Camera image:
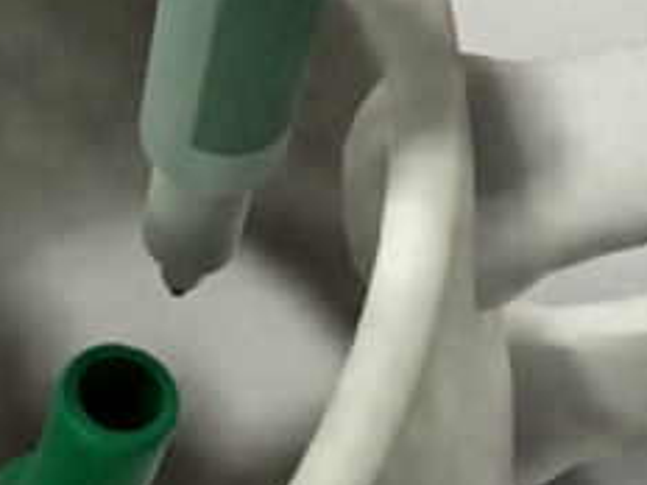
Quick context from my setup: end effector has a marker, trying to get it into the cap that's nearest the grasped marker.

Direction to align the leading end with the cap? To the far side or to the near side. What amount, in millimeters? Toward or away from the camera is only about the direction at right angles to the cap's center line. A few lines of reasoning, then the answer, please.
Leading end at (176, 292), cap at (120, 394)
Gap along the axis ≈ 15.3 mm
Pushed straight in, it lands at (140, 390)
Its miss has a component of 10.2 px to the far side
Scale that way ≈ 10.3 px/mm
Offset = 10.2 / 10.3 = 1.0 mm
So: Near side, 1.0 mm
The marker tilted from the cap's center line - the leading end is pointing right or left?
Right
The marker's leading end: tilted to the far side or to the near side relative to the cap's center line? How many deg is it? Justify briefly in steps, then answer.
Leading end at (176, 292)
30 mm back along its center line: (230, 57)
If it were straight, that would be at (270, 42)
The difference has a component of 27.7 px to the near side
At about 12.04 px/mm, that's 27.7 / 12.04 = 2.3 mm
Its tail end leans asin(2.3 / 30) = 4° that way, so its leading end points to the far side
So: Far side, 4°
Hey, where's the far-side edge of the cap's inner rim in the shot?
(133, 359)
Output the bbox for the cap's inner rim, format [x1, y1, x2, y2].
[77, 356, 163, 432]
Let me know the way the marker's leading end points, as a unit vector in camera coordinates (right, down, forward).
[-0.21, 0.38, 0.90]
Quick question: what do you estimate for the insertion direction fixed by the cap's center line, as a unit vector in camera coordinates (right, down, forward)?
[-0.29, 0.43, 0.86]
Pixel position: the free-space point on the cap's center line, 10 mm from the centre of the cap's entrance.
(142, 331)
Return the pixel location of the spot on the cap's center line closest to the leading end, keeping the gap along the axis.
(155, 295)
